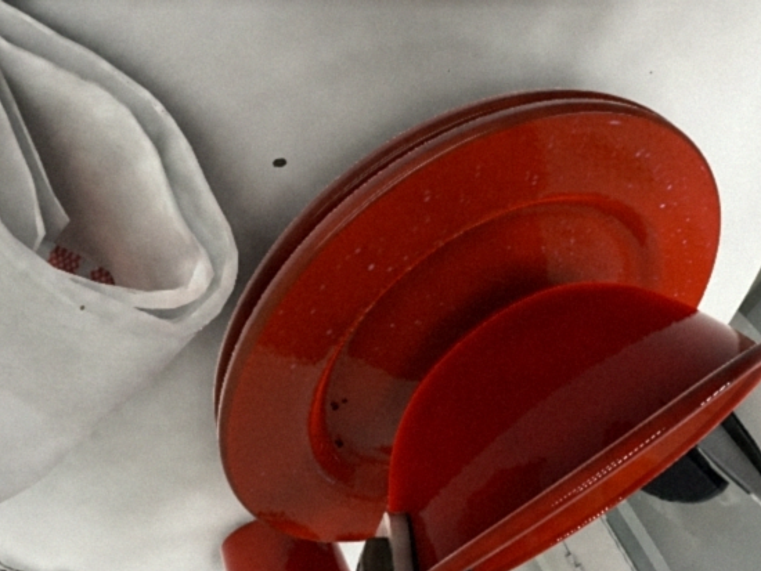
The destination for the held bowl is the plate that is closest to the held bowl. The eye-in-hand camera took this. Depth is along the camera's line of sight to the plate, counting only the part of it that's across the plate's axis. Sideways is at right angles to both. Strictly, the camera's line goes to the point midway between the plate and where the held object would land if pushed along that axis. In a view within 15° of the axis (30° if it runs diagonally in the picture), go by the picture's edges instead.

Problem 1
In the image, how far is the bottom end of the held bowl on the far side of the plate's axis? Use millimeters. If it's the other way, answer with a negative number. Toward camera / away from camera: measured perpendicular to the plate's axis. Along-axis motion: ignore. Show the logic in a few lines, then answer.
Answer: Leading end at [513, 375], plate at [533, 382]
Gap along the axis ≈ 3.8 mm
Pushed straight in, it lands at [508, 368]
Its miss has a component of 27.0 px towards the camera
Scale that way ≈ 1.05 px/mm
Offset = 27.0 / 1.05 = 25.7 mm
So: -25.7

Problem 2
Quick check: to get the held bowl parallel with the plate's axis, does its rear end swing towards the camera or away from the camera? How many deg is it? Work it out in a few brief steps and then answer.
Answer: If it were straight, the held bowl would be seen about 63° from end-on
It's seen about 66° from end-on
Its rear end leans 66 - 63 = 3° away from the camera, so its leading end points towards the camera
So: Towards, 3°

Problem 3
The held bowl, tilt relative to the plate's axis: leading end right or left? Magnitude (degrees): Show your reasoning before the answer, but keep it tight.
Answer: Leading end at [513, 375]
50 mm back along its center line: [585, 479]
If it were straight, that would be at [584, 477]
The difference has a component of 0.1 px right
At about 2.8 px/mm, that's 0.1 / 2.8 = 0.0 mm
Its rear end leans asin(0.0 / 50) = 0° that way
So: 0°
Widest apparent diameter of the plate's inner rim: 520 px
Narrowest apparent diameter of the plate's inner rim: 280 px
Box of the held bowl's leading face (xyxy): [404, 282, 605, 446]
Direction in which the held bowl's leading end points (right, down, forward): [-0.43, -0.76, 0.48]
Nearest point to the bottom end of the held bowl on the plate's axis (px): [538, 389]
